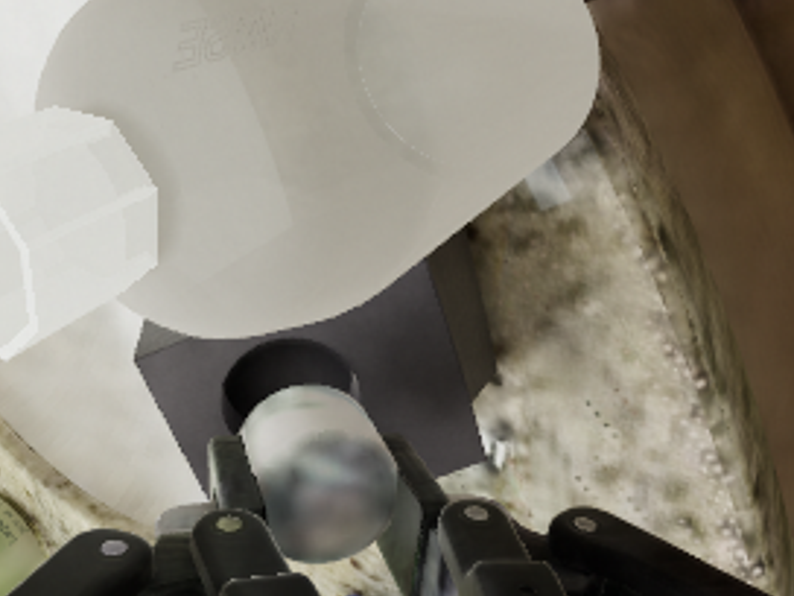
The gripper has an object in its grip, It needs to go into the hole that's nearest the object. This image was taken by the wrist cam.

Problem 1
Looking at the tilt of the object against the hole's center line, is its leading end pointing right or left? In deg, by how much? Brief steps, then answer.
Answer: Leading end at (305, 450)
20 mm back along its center line: (324, 497)
If it were straight, that would be at (312, 505)
The difference has a component of 12.7 px right
At about 5.14 px/mm, that's 12.7 / 5.14 = 2.5 mm
Its tail end leans asin(2.5 / 20) = 7° that way, so its leading end points left
Final answer: Left, 7°
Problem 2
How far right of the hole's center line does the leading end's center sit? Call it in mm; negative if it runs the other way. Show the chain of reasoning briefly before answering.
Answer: Leading end at (305, 450), hole at (290, 401)
Gap along the axis ≈ 20.4 mm
Pushed straight in, it lands at (299, 405)
Its miss has a component of 9.1 px right
Scale that way ≈ 4.2 px/mm
Offset = 9.1 / 4.2 = 2.2 mm
Final answer: 2.2
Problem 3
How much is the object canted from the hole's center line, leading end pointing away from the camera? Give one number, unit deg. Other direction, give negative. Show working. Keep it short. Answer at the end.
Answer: Leading end at (305, 450)
20 mm back along its center line: (324, 497)
If it were straight, that would be at (312, 505)
The difference has a component of 6.1 px closer to the camera
At about 4.16 px/mm, that's 6.1 / 4.16 = 1.5 mm
Its tail end leans asin(1.5 / 20) = 4° that way, so its leading end points farther from the camera
Final answer: 4
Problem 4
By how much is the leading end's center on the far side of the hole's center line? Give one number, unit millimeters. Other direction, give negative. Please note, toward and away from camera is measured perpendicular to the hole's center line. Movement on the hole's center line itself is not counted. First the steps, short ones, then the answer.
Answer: Leading end at (305, 450), hole at (290, 401)
Gap along the axis ≈ 20.4 mm
Pushed straight in, it lands at (299, 405)
Its miss has a component of 4.5 px farther from the camera
Scale that way ≈ 3.69 px/mm
Offset = 4.5 / 3.69 = 1.2 mm
Final answer: 1.2
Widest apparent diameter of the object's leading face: 141 px
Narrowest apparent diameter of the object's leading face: 123 px
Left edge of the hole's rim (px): (221, 410)
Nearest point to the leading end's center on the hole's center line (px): (295, 447)
